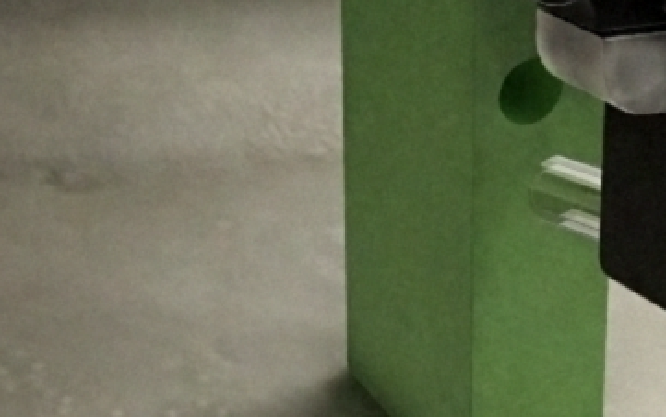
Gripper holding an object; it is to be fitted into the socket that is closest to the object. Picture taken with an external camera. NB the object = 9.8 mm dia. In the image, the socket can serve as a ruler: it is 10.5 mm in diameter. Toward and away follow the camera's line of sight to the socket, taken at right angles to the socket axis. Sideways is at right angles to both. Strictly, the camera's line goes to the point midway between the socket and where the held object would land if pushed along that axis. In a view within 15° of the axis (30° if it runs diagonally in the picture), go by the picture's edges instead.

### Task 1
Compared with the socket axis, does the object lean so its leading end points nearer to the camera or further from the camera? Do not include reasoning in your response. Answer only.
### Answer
further
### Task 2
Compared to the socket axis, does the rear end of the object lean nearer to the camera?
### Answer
yes
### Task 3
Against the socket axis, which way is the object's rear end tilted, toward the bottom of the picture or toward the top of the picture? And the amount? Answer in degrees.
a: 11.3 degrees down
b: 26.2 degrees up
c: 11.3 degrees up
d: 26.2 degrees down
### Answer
c
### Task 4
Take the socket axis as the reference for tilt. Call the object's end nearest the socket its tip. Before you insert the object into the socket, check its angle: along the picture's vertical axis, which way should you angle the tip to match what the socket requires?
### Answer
Up
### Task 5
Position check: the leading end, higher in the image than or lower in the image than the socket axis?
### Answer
lower
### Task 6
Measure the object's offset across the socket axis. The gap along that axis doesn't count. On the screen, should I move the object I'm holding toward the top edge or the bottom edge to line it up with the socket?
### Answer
top
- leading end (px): [557, 189]
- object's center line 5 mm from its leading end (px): [575, 195]
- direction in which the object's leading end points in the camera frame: [-0.49, -0.22, 0.84]
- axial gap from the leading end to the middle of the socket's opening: 15.2 mm
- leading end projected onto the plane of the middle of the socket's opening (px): [506, 144]
